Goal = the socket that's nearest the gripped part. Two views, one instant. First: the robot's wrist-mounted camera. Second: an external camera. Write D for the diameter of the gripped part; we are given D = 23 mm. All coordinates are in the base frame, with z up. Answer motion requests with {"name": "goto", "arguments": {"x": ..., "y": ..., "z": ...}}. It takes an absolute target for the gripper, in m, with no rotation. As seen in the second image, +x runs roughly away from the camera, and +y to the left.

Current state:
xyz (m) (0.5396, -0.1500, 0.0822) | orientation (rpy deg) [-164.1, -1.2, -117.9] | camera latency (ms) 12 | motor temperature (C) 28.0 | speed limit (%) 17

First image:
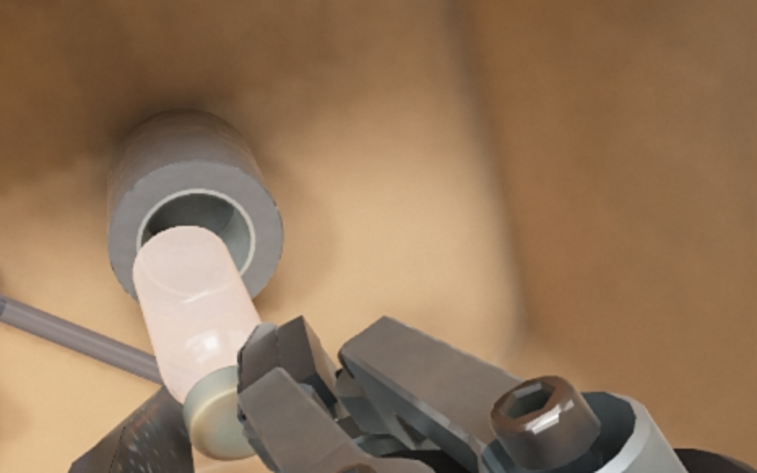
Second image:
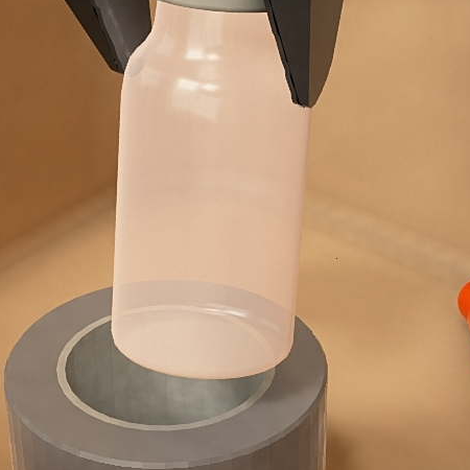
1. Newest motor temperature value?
28.0 C

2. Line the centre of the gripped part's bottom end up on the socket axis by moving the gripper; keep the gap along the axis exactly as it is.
{"name": "goto", "arguments": {"x": 0.5420, "y": -0.1455, "z": 0.0822}}
